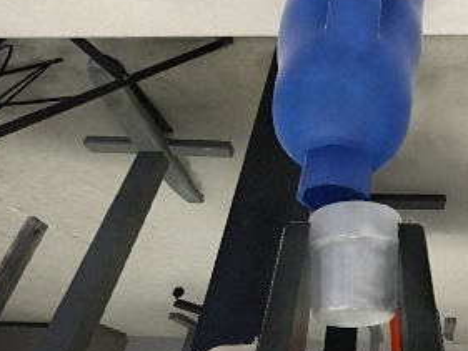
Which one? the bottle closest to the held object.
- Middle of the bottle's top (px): [333, 199]
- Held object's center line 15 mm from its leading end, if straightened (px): [351, 279]
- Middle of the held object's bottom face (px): [355, 220]
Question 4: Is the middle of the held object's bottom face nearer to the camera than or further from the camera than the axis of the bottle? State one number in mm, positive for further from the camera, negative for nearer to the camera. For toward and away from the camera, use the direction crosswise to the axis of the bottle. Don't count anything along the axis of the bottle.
+4.3
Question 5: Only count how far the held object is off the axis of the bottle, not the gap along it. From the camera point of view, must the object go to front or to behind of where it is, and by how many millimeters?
To front, 4.3 mm
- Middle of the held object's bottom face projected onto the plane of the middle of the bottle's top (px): [356, 208]
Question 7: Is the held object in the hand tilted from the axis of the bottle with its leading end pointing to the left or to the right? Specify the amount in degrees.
3 degrees left
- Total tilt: 3 degrees
